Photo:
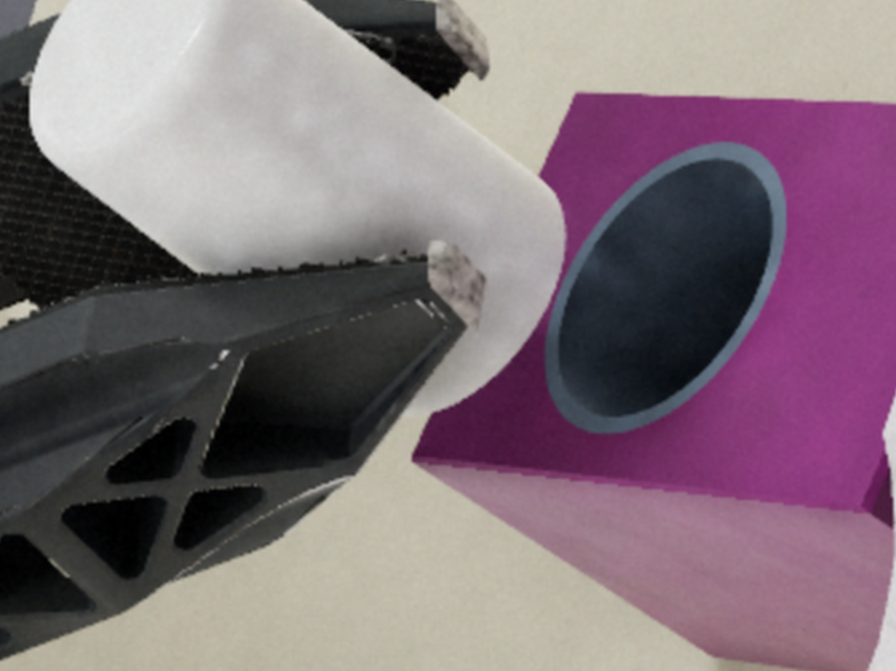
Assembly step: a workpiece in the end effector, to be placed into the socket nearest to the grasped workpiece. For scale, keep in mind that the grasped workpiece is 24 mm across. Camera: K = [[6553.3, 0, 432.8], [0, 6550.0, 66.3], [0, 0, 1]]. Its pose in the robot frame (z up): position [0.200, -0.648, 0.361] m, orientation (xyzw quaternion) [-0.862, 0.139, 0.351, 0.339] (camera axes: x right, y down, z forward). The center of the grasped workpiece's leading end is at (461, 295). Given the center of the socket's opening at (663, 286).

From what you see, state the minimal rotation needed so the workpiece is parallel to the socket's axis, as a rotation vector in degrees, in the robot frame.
[0, -3, 0]

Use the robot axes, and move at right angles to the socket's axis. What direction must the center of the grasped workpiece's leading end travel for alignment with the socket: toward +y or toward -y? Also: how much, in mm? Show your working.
Move toward the bottom of the picture ≈ -10.4 mm, along [-0.79, -0.62, 0.00]
Move away from the viewer ≈ -0.7 mm, along [-0.62, 0.79, 0.00]
y: -10.4 × -0.62 + -0.7 × 0.79 = 5.9 mm
Answer: +y, 5.9 mm

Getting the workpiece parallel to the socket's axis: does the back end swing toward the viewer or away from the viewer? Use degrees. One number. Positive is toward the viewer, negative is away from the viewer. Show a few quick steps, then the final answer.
If it were straight, the workpiece would be seen about 57° from end-on
It's seen about 56° from end-on
Its back end leans 57 - 56 = 1° toward the viewer, so its leading end points away from the viewer
Answer: -1

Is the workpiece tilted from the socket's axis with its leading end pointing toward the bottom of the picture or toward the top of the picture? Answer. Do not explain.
down

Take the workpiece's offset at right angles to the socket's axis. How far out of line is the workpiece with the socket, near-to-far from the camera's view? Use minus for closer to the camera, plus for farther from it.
+0.7 mm

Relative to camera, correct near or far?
Near

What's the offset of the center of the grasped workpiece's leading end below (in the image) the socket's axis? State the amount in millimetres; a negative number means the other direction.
+10.4

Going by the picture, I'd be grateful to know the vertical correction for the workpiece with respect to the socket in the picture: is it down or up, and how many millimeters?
Up, 10.4 mm
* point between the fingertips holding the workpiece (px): (458, 145)
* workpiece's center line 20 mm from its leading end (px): (303, 177)
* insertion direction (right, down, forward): [0.70, 0.49, 0.52]
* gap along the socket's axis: 16.4 mm
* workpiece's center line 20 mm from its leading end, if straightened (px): (294, 184)
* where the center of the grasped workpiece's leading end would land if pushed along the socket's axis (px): (592, 384)
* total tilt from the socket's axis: 3 deg
